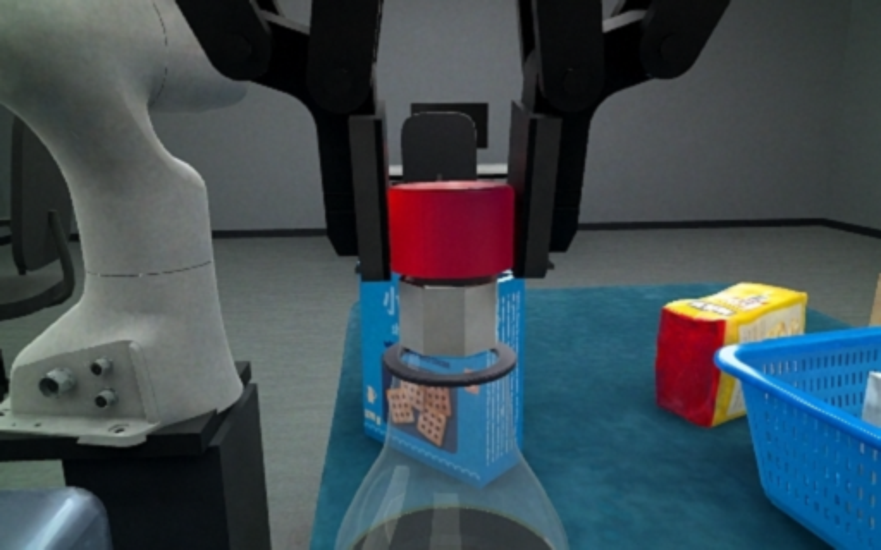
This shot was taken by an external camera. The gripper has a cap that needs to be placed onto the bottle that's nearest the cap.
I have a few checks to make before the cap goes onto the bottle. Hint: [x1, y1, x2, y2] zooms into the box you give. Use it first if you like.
[330, 140, 550, 360]
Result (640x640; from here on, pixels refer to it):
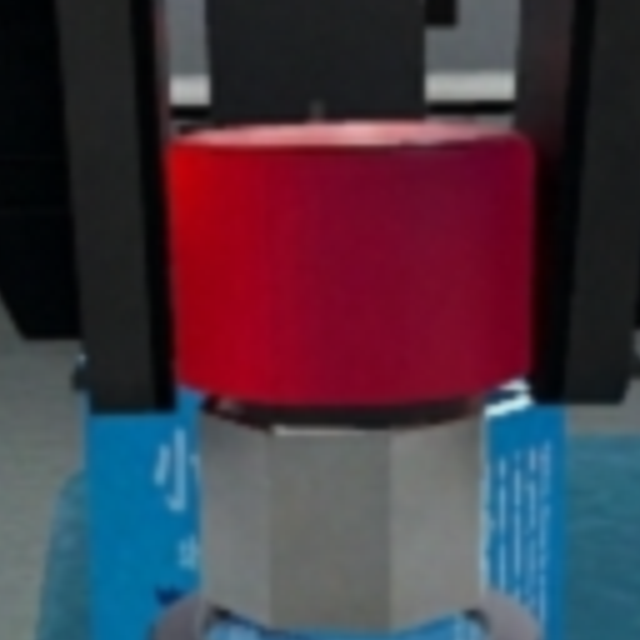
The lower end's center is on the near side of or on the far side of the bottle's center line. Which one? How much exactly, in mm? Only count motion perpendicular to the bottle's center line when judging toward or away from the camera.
Far side, 2.4 mm
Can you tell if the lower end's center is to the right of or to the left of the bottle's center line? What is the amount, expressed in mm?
Right, 0.6 mm
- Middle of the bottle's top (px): (344, 398)
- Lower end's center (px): (351, 366)
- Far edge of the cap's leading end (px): (350, 333)
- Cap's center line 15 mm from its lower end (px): (347, 183)
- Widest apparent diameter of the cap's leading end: 361 px
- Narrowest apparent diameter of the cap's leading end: 71 px
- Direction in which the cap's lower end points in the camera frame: [0.02, 0.98, 0.21]
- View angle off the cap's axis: 78.7°
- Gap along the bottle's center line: 2.2 mm
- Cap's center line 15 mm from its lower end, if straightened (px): (349, 184)
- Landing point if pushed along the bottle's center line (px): (351, 391)
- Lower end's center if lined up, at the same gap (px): (344, 372)
